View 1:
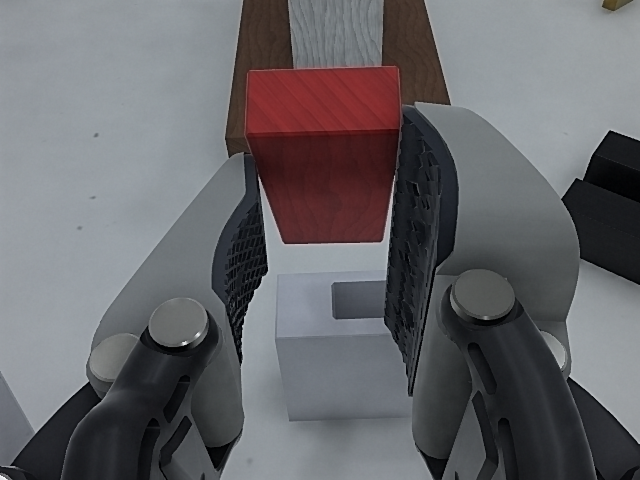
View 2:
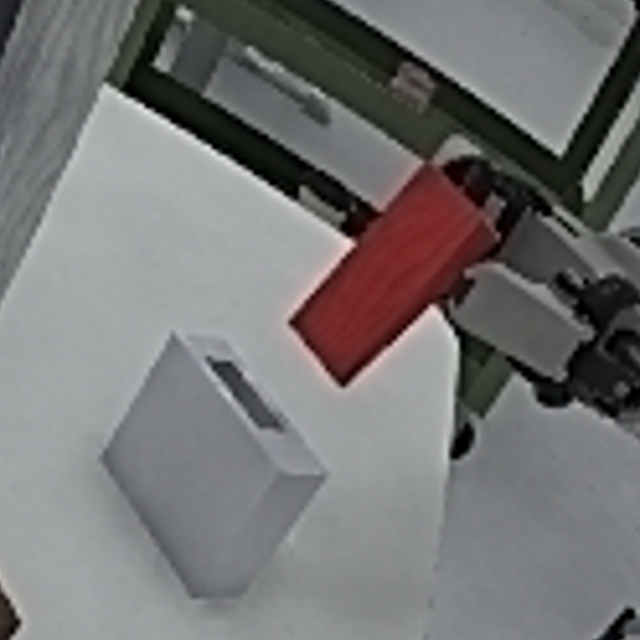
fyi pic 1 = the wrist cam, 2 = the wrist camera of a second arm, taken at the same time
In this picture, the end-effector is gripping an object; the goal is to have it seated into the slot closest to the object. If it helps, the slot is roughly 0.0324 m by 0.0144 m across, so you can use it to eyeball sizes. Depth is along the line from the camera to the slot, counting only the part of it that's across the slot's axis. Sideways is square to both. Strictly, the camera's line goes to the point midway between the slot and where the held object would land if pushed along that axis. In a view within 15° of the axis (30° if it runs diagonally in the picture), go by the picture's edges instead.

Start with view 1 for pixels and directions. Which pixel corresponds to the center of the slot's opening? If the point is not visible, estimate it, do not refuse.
(383,298)
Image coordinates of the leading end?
(332,235)
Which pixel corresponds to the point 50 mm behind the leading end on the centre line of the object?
(326,148)
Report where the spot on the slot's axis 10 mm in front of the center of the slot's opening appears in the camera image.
(384,278)
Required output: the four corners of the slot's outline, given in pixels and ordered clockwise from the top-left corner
(331,282), (432,278), (438,315), (332,319)
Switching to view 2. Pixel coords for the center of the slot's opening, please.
(245,394)
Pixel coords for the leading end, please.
(314,355)
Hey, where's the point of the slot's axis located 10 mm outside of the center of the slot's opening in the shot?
(260,369)
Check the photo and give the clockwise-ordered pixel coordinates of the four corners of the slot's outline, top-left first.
(202,357), (231,361), (287,432), (258,429)
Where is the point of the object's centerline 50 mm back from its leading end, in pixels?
(424,240)
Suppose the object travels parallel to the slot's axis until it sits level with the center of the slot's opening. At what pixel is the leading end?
(268,427)
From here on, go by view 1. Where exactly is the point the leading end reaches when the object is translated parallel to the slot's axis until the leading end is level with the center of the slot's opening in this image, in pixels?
(335,297)
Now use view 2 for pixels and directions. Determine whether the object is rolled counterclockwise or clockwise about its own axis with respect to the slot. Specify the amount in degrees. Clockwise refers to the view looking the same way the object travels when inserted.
Clockwise, 2°
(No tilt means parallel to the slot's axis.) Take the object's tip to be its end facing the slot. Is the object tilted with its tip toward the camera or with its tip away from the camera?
It's tilted 17° with its tip toward the camera.
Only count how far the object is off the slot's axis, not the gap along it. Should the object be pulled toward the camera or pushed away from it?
pushed
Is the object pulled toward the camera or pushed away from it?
pulled
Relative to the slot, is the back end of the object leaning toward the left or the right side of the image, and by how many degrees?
Toward the right side, 12 degrees
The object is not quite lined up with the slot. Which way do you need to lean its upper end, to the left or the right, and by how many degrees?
To the left, 12°
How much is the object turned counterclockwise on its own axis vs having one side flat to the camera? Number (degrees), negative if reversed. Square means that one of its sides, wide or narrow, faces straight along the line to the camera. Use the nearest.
-32
